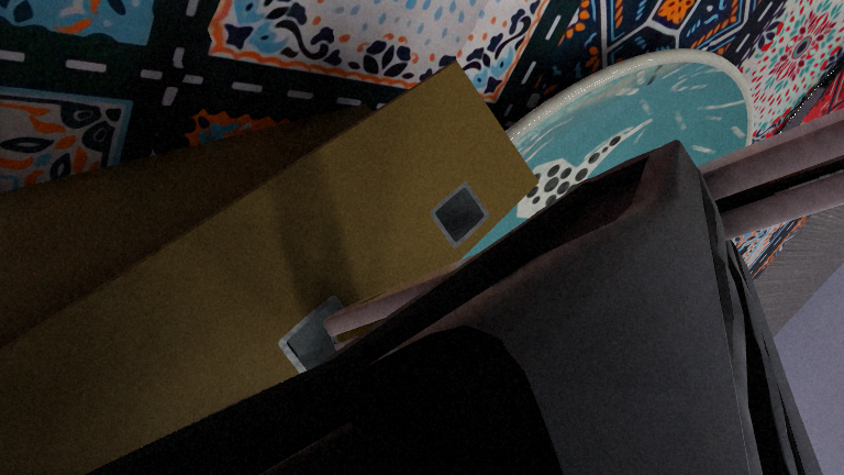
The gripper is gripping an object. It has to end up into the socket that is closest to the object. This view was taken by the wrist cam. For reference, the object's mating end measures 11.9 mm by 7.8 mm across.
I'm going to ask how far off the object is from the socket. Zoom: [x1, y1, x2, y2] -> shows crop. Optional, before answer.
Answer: [220, 220, 400, 400]
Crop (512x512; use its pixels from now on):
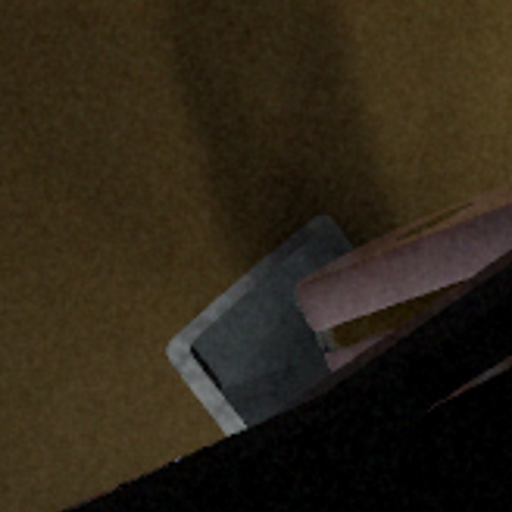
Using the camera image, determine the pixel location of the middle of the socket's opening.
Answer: x=292, y=338
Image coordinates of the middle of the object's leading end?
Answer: x=352, y=317
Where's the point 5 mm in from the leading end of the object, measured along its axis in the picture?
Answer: x=399, y=300
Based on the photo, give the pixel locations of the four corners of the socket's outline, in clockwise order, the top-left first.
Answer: x=184, y=345, x=318, y=230, x=393, y=331, x=265, y=452
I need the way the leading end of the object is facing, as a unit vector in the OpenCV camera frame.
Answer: [-0.68, 0.31, 0.67]
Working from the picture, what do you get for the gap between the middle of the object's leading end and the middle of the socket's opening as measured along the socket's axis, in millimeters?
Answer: 2
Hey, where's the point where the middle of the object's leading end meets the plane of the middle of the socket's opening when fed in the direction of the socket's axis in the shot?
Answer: x=338, y=322
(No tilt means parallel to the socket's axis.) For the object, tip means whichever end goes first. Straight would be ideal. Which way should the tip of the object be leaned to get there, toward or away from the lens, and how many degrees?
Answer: Away from the lens, 8°
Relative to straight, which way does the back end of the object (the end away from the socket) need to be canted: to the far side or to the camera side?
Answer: Camera side
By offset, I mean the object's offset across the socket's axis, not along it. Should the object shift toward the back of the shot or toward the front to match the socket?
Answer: Toward the front
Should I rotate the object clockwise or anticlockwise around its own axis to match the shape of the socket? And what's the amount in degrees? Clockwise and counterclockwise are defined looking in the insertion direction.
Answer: 12 degrees anticlockwise
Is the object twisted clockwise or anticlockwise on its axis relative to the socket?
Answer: clockwise
